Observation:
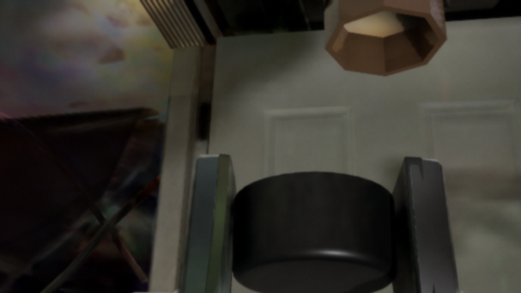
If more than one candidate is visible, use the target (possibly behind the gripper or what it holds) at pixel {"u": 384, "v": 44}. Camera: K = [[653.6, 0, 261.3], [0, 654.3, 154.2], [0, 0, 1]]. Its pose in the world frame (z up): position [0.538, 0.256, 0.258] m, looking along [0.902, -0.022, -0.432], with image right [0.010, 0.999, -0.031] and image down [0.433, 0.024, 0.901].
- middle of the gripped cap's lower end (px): (313, 203)
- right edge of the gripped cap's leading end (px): (394, 201)
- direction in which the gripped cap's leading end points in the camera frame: [0.03, -0.90, 0.44]
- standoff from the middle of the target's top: 35 mm
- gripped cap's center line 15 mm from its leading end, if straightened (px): (313, 279)
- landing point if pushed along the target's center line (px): (312, 52)
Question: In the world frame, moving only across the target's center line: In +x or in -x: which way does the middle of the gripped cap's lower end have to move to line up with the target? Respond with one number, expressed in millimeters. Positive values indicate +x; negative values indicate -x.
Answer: -4
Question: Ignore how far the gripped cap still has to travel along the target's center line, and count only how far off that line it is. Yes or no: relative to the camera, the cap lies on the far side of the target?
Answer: Yes
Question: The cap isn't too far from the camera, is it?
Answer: Yes, it is.
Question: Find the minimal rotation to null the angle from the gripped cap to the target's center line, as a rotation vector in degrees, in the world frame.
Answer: [0, 1, 0]
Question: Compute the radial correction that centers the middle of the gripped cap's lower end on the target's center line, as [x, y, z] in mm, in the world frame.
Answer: [-3.8, 15.1, 0.0]
